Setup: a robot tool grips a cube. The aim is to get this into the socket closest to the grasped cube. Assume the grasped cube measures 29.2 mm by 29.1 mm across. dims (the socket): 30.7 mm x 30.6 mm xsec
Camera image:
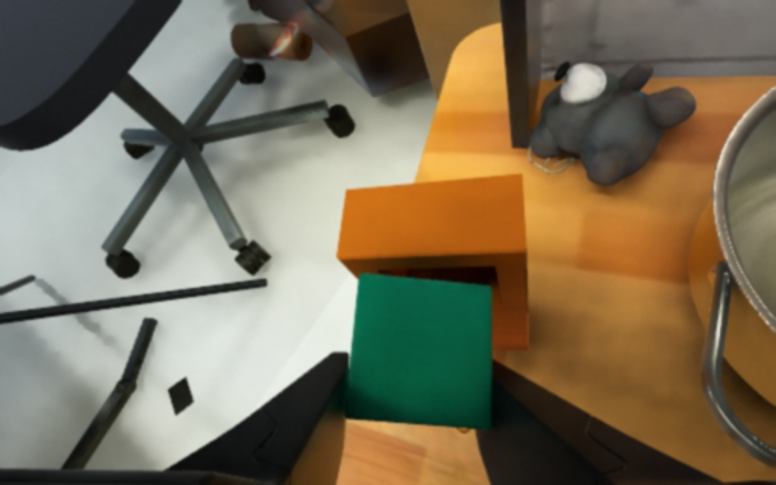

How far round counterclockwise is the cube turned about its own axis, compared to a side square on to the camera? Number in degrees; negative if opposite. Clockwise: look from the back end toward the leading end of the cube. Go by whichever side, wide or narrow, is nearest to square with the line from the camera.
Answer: -8

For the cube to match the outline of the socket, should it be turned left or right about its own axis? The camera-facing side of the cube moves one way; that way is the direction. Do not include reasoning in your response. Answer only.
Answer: Left

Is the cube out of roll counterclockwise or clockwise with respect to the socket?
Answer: Clockwise

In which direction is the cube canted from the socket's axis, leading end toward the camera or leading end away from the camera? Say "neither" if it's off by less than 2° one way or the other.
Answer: Toward

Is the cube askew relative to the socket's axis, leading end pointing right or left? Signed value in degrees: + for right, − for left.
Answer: 0

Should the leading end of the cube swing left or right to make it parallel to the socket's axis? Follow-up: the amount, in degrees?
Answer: 0°

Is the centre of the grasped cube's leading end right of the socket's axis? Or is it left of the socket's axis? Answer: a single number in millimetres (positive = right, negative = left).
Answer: -7.2

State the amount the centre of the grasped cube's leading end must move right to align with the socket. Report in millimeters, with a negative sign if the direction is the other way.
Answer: 7.2

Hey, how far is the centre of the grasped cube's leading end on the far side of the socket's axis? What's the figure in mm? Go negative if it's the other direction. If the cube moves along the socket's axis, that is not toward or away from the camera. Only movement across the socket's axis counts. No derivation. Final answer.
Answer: -15.9

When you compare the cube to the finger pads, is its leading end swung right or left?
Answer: Right

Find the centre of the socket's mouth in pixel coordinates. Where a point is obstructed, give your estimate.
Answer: (443, 288)

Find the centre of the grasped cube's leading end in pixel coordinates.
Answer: (416, 293)

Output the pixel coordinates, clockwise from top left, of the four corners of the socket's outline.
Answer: (376, 269), (495, 265), (502, 303), (405, 304)

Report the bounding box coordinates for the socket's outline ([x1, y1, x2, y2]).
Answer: [376, 265, 502, 304]

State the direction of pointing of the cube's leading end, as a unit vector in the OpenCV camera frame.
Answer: [0.08, -0.94, 0.33]

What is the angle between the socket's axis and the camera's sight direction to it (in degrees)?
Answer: 71°

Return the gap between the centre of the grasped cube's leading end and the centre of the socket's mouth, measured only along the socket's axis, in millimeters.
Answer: 7.3 mm

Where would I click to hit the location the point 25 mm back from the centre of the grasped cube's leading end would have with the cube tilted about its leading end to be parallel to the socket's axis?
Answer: (410, 399)

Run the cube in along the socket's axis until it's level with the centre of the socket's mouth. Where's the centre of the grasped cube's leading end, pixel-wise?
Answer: (417, 265)
